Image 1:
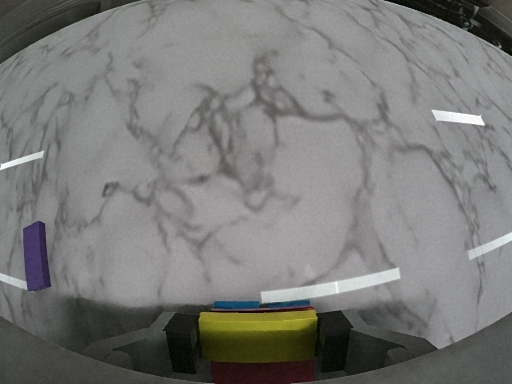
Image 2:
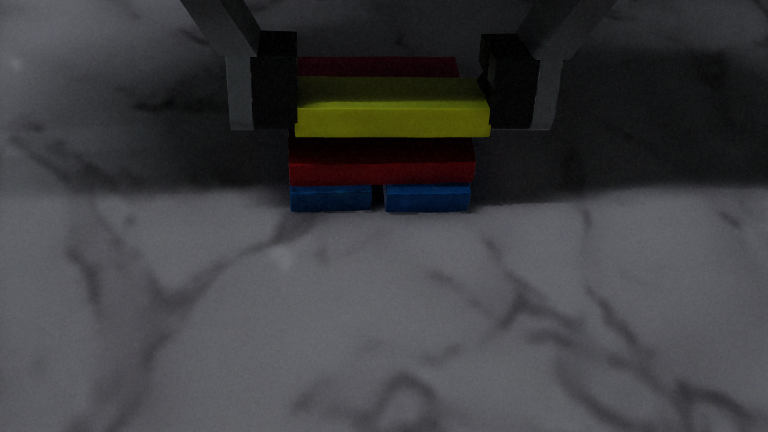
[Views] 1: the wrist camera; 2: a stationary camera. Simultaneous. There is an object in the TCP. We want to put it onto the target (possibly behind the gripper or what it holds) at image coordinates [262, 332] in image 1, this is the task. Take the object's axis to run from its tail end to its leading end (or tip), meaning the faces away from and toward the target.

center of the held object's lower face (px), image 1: x=258, y=333
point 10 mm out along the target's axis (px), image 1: x=263, y=338
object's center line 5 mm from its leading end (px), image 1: x=258, y=340
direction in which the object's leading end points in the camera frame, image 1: [0.01, 0.03, 1.00]
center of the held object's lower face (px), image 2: x=389, y=120
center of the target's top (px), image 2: x=380, y=133
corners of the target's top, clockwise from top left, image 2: x=286, y=106, x=465, y=104, x=478, y=162, x=287, y=166
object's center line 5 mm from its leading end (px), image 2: x=390, y=99
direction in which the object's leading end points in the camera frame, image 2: [-0.04, 0.86, 0.50]
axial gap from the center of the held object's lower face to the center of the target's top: 5.0 mm
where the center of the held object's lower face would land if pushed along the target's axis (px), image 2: x=388, y=135
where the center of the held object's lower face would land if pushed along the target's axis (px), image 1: x=258, y=331
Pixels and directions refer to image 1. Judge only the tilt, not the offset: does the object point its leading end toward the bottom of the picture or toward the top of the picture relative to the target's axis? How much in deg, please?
20° up
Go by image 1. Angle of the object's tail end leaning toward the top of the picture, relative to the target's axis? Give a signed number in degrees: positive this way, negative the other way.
-20
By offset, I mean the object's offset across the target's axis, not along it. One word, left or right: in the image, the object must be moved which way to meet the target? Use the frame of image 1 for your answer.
right
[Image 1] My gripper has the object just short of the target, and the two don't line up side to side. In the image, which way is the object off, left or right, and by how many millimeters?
Left, 1.7 mm
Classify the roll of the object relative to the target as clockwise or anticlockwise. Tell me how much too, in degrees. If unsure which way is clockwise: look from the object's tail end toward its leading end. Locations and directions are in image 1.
1° clockwise
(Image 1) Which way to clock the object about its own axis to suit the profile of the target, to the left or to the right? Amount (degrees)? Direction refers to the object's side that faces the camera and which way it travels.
1° left
